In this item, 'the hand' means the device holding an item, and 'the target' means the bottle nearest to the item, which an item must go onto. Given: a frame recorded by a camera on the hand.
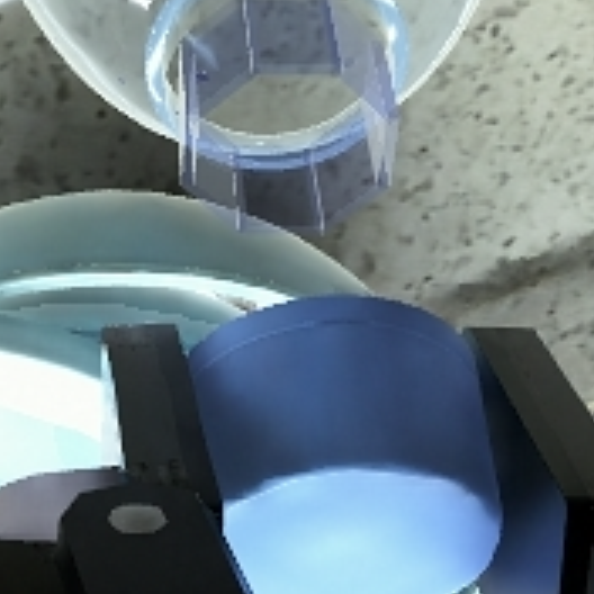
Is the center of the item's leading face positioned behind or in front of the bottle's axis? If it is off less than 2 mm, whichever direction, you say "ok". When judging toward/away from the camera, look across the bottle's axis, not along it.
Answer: Behind
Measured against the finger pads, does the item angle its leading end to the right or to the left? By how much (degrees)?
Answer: Right, 1°
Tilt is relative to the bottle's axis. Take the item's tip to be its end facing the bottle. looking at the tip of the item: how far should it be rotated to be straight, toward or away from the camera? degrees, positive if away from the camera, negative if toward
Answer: +10°
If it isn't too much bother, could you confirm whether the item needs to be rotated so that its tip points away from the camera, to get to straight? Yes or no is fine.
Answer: Yes
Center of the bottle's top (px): (289, 152)
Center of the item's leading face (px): (322, 389)
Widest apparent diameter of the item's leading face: 308 px
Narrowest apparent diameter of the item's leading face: 177 px
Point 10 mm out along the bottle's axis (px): (297, 209)
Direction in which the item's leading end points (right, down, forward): [-0.02, -0.77, 0.63]
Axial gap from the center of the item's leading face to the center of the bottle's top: 30 mm
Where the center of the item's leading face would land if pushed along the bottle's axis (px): (295, 200)
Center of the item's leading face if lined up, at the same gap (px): (316, 340)
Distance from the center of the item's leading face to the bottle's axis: 7 mm
